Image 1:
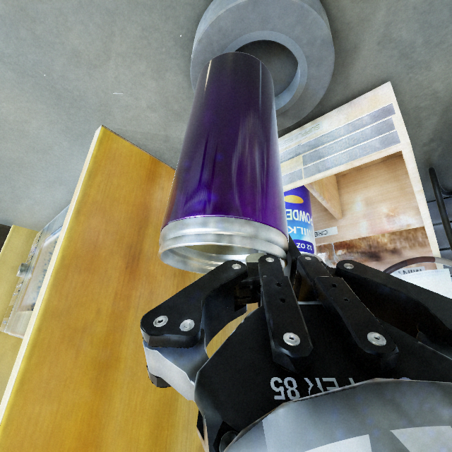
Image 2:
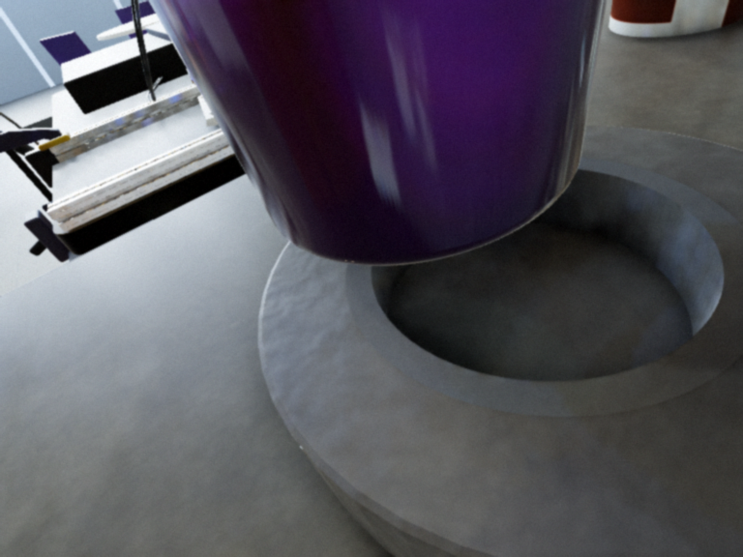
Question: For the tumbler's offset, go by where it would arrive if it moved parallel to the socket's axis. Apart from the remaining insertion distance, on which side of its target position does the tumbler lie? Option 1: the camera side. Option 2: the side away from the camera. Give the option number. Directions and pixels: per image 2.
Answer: 2
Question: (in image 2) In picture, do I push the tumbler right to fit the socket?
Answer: Yes
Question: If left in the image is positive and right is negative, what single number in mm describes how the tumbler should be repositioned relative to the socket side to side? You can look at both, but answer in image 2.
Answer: -23.2 mm
